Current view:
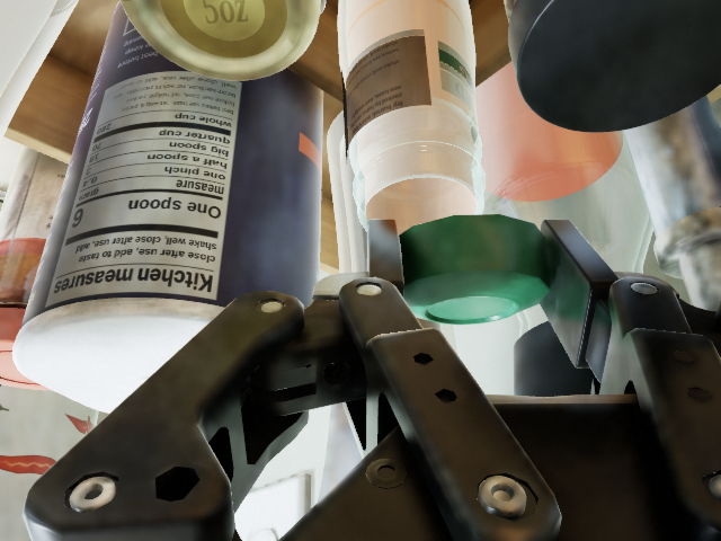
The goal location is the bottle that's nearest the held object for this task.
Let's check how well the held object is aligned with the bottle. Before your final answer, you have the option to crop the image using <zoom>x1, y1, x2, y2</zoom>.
<zoom>270, 30, 630, 390</zoom>
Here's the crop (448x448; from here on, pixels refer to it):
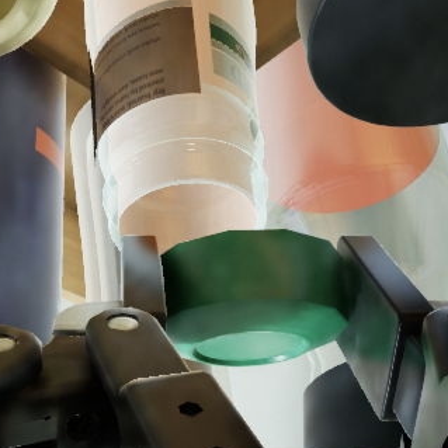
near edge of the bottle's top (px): [180, 178]
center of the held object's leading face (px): [242, 270]
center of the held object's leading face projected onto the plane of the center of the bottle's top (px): [236, 223]
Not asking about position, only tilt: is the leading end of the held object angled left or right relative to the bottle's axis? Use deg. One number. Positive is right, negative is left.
2
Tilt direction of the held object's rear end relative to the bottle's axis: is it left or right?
left
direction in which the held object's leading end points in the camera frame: [-0.02, -0.93, 0.36]
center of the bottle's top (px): [187, 228]
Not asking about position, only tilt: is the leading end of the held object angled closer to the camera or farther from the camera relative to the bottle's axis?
closer
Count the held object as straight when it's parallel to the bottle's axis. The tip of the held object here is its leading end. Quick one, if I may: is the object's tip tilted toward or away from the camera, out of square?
Toward
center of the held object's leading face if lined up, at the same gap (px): [191, 276]
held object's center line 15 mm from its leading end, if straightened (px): [250, 333]
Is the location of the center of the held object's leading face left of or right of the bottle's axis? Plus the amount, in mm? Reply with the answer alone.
right, 10.8 mm
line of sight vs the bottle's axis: 54°
